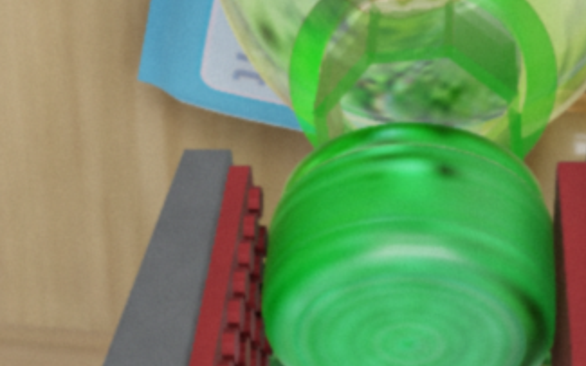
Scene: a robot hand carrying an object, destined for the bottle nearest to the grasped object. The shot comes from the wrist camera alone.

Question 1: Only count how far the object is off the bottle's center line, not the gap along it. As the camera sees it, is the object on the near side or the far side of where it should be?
the far side
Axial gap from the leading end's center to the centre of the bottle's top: 11.4 mm
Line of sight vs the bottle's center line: 29.5 degrees

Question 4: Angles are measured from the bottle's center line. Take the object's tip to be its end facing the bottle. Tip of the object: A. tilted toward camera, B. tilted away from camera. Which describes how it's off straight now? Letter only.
A

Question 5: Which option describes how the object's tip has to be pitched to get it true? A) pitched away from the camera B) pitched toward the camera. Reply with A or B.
A
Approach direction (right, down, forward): [0.07, -0.55, 0.83]
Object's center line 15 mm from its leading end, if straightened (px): [407, 295]
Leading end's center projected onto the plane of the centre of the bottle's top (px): [415, 158]
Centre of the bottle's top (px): [419, 141]
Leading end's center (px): [412, 212]
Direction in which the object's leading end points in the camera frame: [0.05, -0.77, 0.63]
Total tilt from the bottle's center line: 16.9 degrees
